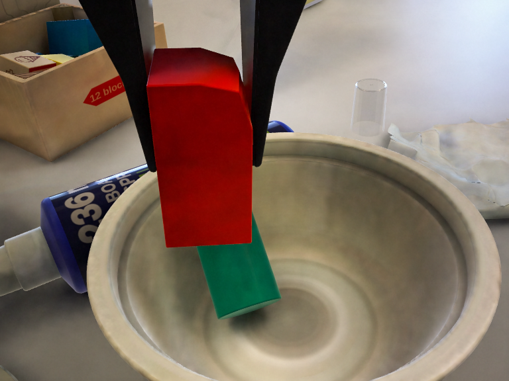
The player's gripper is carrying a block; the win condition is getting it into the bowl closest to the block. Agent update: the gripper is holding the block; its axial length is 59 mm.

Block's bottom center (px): (208, 219)
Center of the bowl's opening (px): (288, 230)
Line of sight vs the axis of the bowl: 49 degrees
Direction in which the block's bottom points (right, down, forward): [-0.01, 0.81, 0.58]
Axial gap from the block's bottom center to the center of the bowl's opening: 15.4 mm
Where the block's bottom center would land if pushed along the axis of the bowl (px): (212, 250)

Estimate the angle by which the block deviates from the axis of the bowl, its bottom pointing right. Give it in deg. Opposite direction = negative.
-3

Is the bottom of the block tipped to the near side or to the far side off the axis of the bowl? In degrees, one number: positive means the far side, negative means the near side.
-1

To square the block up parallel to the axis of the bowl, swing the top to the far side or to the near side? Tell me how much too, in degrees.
1 degree to the near side

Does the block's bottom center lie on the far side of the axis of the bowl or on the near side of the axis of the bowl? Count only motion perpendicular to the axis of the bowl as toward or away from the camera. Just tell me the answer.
Near side

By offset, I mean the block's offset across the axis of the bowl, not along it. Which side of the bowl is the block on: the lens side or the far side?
the lens side

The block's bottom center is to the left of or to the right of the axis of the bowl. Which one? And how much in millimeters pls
29.9 mm left

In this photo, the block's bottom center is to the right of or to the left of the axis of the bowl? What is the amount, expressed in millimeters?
29.9 mm left

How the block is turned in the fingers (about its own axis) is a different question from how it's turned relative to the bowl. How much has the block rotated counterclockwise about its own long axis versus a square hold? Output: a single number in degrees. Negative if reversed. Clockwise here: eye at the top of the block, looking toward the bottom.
-1
